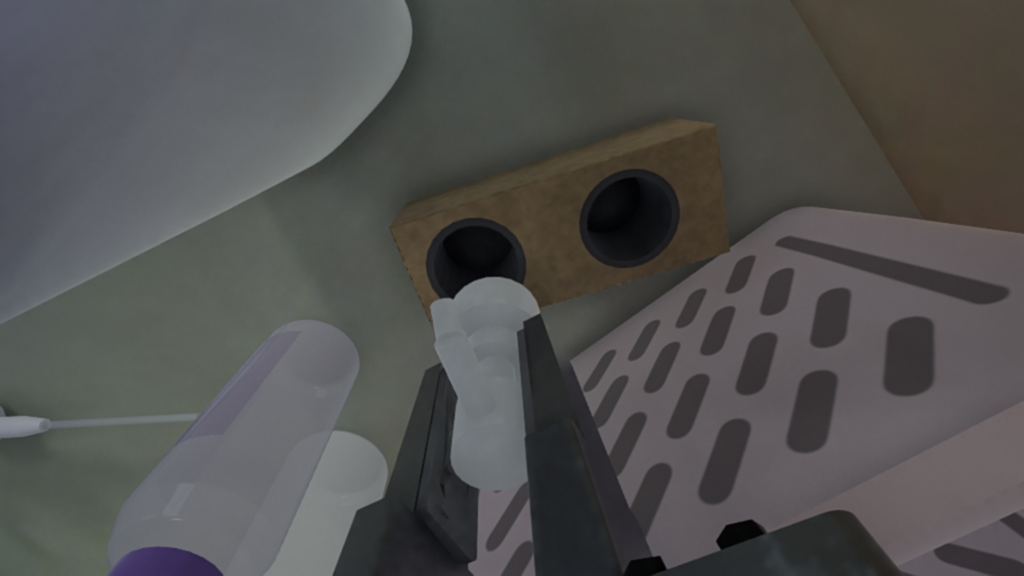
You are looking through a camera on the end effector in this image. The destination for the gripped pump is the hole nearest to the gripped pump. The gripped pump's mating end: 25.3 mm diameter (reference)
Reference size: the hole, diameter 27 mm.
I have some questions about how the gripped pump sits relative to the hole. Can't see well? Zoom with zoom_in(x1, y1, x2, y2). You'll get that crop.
zoom_in(360, 150, 740, 530)
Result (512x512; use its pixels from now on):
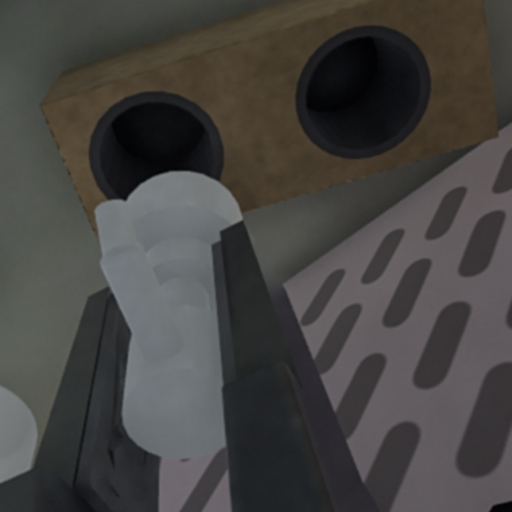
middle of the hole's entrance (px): [157, 158]
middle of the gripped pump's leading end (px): [181, 226]
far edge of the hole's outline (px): [157, 210]
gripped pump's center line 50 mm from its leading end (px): [179, 402]
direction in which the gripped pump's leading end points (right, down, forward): [-0.03, -0.39, 0.92]
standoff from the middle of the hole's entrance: 23 mm
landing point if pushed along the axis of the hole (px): [179, 181]

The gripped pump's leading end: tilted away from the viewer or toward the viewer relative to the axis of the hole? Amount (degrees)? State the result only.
away, 0.6°

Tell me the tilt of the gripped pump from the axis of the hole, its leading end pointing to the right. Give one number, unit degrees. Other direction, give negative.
1.5

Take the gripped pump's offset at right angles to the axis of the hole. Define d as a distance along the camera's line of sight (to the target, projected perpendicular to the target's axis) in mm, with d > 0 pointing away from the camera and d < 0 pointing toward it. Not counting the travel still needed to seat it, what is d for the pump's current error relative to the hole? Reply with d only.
6
